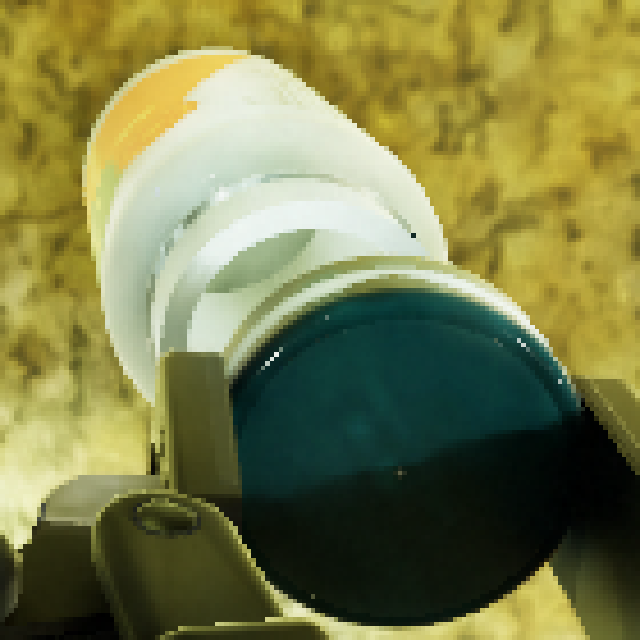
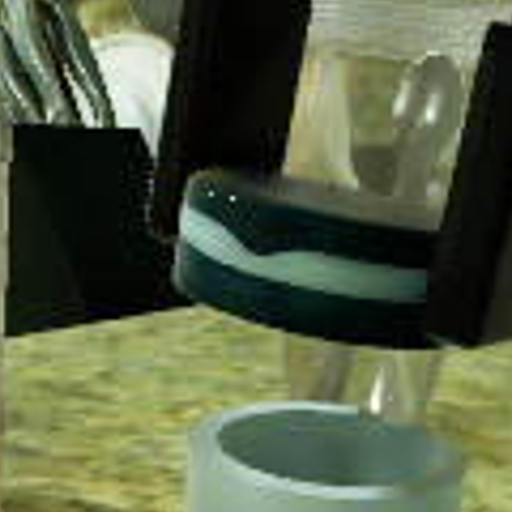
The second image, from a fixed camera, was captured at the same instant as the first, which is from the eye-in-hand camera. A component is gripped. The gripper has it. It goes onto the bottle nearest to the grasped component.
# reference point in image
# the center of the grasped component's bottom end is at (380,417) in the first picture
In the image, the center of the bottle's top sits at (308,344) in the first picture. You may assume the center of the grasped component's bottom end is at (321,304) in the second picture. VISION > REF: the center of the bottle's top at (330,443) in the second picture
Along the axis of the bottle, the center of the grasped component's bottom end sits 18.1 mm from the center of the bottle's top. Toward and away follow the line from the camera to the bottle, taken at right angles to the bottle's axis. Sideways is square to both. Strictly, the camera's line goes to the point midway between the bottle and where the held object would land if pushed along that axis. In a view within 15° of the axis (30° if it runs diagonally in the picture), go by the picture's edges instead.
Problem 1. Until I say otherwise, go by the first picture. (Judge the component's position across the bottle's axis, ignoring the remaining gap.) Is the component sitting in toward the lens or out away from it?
out
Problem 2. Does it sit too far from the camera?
Yes.
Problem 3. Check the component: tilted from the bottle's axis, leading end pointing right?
yes
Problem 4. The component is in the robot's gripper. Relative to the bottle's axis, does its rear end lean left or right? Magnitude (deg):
left, 5°
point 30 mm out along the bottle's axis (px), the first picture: (357,437)
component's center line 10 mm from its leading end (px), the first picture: (393,454)
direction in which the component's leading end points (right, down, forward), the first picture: [0.08, -0.29, 0.95]
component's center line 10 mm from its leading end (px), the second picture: (335,232)
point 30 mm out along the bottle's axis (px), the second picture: (355,224)
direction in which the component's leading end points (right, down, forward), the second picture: [-0.20, 0.94, 0.29]
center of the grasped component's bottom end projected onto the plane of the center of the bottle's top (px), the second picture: (307,429)
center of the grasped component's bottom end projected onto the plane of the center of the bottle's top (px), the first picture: (348,363)
